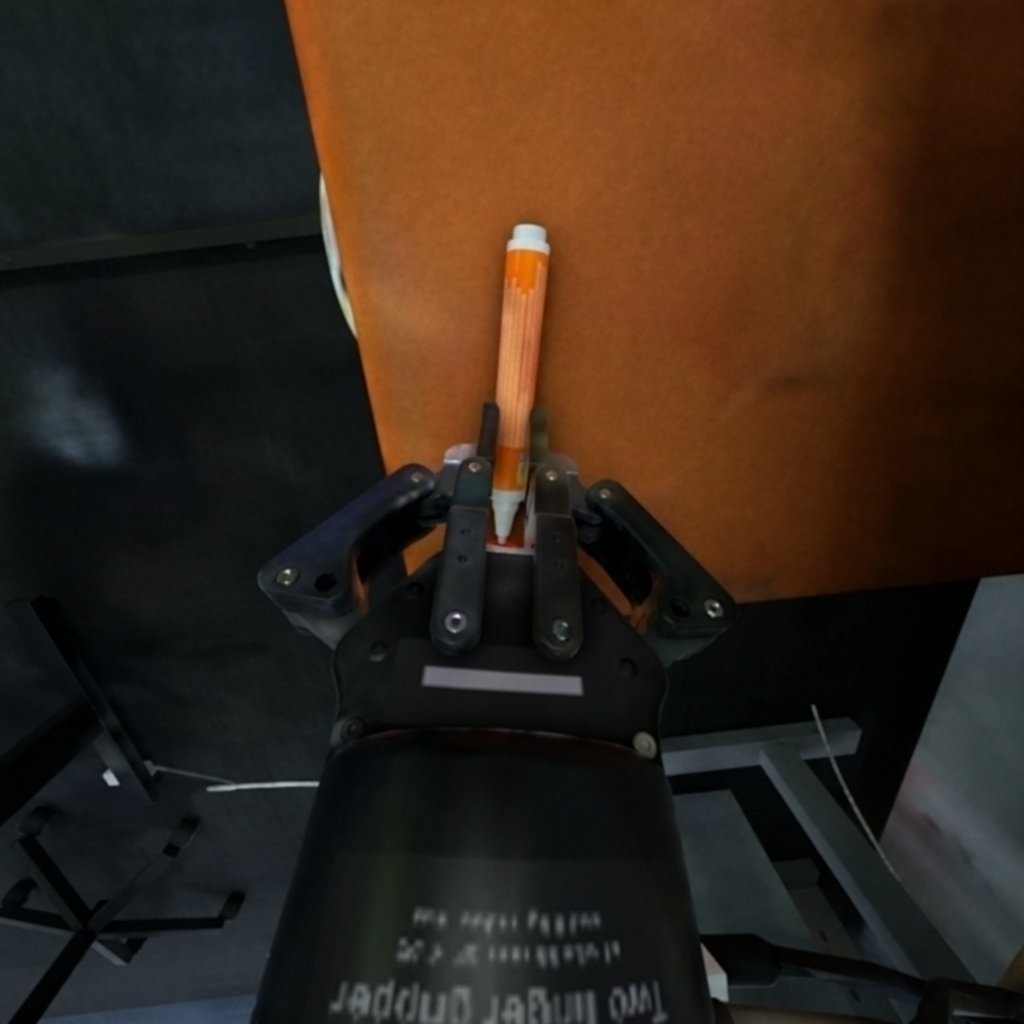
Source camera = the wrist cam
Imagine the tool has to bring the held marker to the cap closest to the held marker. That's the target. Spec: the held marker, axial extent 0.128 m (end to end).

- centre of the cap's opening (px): (501,546)
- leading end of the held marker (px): (501,543)
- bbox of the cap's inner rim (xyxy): [488, 541, 514, 552]
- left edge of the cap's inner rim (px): (488,545)
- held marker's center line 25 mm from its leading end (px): (506,494)
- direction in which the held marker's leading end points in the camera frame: [-0.09, 0.93, 0.35]
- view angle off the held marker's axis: 65°
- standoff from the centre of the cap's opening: 1 mm
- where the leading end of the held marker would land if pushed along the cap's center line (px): (501,545)
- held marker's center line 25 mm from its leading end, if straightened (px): (506,494)
